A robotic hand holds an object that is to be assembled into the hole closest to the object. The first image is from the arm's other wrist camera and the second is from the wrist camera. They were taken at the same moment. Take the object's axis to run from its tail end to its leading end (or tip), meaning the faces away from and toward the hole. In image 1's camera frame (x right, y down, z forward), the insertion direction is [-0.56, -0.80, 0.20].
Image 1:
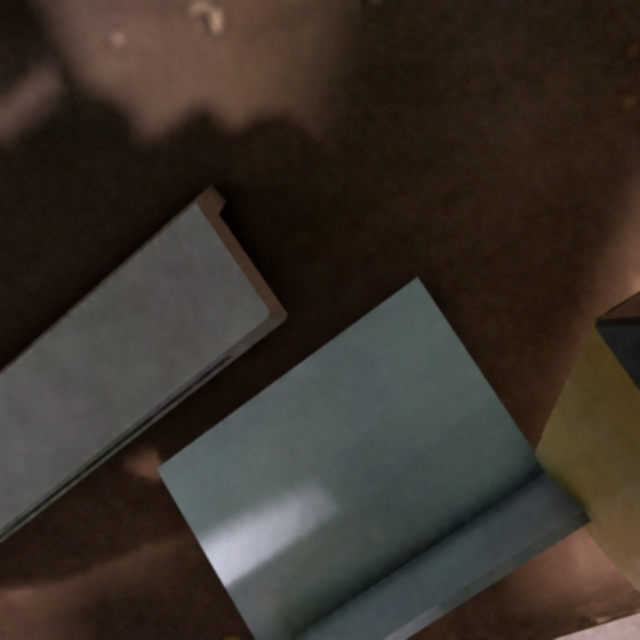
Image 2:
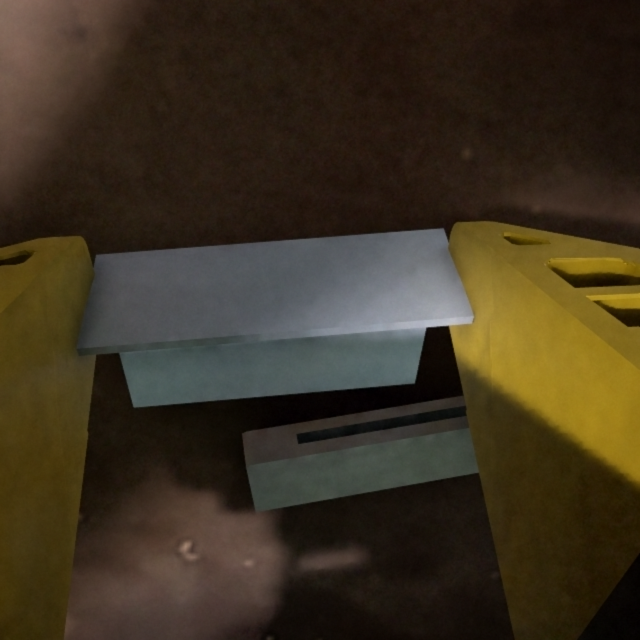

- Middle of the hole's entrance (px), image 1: (105, 454)
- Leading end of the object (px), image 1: (282, 376)
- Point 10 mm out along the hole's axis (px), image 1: (134, 505)
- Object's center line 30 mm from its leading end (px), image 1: (388, 526)
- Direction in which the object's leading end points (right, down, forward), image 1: [-0.58, -0.81, 0.11]
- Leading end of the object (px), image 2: (275, 392)
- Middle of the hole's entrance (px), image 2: (436, 415)
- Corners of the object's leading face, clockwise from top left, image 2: (134, 401), (413, 377), (415, 383), (133, 407)
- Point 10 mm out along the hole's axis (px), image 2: (442, 388)
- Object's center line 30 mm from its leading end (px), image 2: (262, 281)
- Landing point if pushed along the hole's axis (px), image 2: (277, 409)
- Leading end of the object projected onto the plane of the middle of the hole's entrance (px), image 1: (262, 345)
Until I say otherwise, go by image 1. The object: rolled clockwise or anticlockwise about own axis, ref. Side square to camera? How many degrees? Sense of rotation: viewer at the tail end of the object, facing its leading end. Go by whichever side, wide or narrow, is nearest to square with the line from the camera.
Anticlockwise, 14°
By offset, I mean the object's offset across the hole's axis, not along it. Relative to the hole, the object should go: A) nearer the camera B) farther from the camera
B
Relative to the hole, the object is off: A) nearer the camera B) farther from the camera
A
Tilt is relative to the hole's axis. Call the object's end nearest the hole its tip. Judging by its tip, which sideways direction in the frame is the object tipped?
Left
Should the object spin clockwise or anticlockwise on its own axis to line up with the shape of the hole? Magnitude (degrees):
Anticlockwise, 5°
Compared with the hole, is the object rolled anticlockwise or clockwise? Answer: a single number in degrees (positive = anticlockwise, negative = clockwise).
-5
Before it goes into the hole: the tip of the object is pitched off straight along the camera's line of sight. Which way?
Toward the lens
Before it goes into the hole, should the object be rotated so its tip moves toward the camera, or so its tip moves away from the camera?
It should be rotated so its tip moves away from the camera.
